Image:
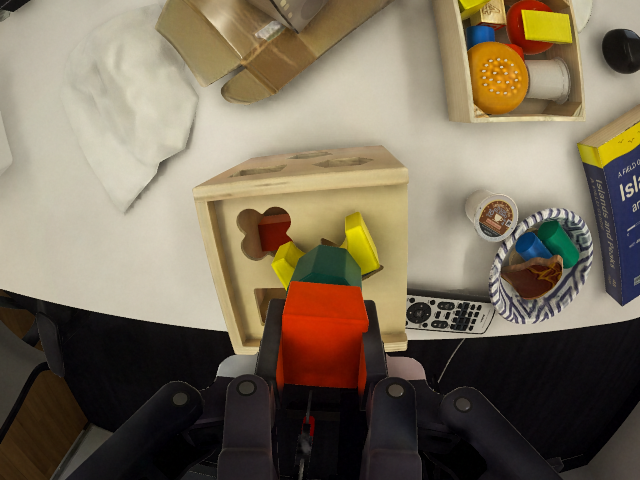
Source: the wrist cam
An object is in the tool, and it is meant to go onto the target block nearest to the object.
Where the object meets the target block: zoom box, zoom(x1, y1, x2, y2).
zoom(220, 150, 440, 370)
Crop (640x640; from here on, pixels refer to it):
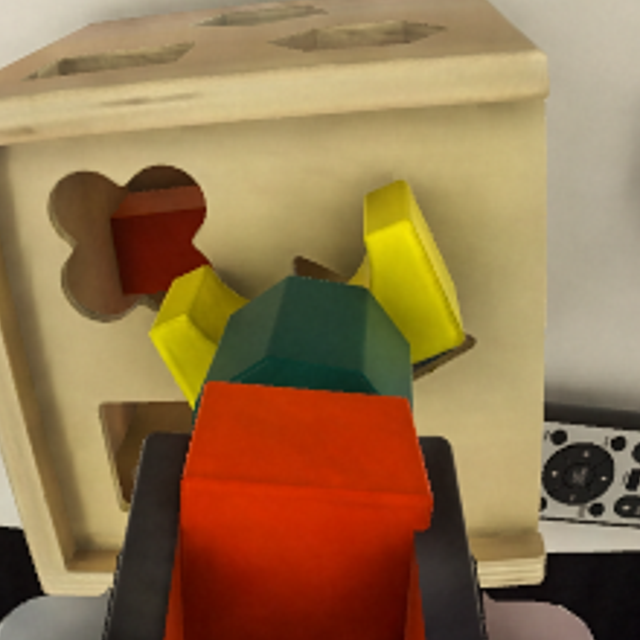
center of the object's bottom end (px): (298, 481)
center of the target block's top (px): (297, 463)
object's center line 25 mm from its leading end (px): (297, 580)
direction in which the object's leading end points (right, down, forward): [0.01, -0.27, 0.96]
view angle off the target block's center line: 34 deg
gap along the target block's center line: 22.7 mm
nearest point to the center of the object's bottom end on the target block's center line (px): (286, 546)
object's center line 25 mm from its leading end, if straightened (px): (283, 596)
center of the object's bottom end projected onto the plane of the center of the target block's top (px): (308, 402)

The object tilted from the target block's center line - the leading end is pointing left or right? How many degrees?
left, 3 deg

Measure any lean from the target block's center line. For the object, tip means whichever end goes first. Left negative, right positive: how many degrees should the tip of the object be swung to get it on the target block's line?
3°

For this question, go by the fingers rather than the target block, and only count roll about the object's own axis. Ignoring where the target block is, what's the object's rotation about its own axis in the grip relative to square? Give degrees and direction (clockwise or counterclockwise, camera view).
4° clockwise

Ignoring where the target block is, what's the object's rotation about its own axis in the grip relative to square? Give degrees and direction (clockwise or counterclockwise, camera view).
4° clockwise

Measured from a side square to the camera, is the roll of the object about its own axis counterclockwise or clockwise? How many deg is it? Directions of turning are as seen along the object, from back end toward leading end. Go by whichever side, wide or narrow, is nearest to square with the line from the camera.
clockwise, 4 deg

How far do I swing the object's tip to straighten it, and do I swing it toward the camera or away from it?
6°, toward the camera

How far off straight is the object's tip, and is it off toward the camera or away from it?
6°, away from the camera

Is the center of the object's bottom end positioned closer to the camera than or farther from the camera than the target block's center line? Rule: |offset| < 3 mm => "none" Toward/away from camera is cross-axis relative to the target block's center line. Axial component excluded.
closer
